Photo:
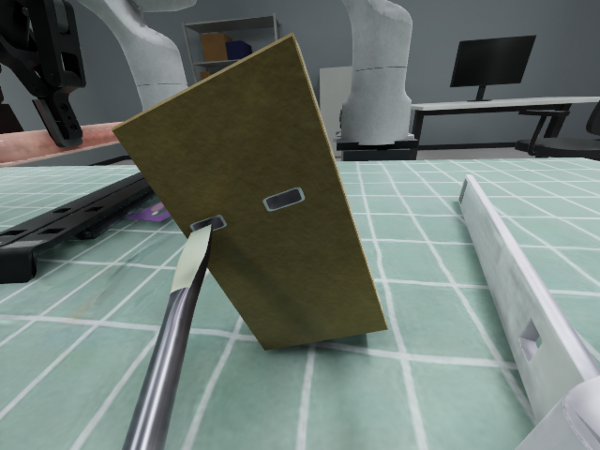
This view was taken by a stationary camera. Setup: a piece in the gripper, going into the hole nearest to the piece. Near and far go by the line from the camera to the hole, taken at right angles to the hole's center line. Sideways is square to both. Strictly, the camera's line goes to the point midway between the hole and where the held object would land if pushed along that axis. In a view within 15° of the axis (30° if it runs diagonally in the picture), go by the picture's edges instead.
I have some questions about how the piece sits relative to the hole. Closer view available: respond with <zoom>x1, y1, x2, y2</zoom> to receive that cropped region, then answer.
<zoom>100, 180, 240, 320</zoom>
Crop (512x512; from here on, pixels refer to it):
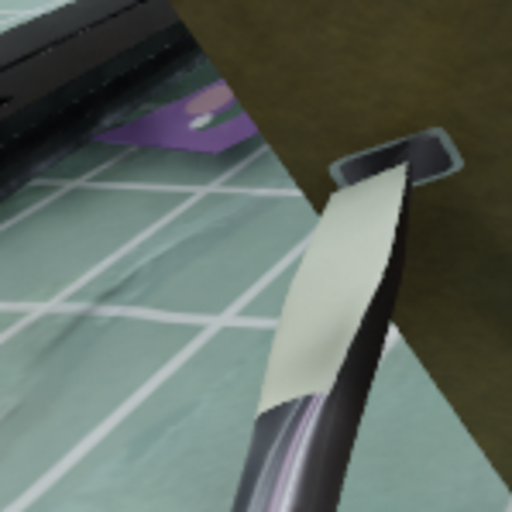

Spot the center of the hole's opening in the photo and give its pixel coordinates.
(395,166)

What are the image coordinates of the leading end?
(372,181)

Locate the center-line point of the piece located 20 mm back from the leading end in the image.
(326,352)

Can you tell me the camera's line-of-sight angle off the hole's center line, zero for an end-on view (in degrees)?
38 degrees

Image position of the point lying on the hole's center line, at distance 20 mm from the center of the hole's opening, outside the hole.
(272,300)

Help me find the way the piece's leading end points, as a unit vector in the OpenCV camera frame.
[-0.17, -0.59, 0.79]

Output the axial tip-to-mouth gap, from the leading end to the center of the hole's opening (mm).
2.3 mm

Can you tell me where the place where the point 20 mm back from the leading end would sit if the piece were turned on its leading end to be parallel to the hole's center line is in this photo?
(238,324)

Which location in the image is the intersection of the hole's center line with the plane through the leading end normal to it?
(384,178)

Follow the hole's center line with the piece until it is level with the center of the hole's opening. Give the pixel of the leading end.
(383,169)

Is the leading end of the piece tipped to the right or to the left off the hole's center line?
left

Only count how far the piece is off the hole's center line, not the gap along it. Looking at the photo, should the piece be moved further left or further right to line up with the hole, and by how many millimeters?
Further right, 0.6 mm

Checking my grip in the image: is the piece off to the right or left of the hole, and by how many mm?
Left, 0.6 mm

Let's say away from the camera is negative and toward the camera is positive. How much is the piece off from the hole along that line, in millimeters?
-1.1 mm

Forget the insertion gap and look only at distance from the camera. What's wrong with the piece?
Too far from the camera.
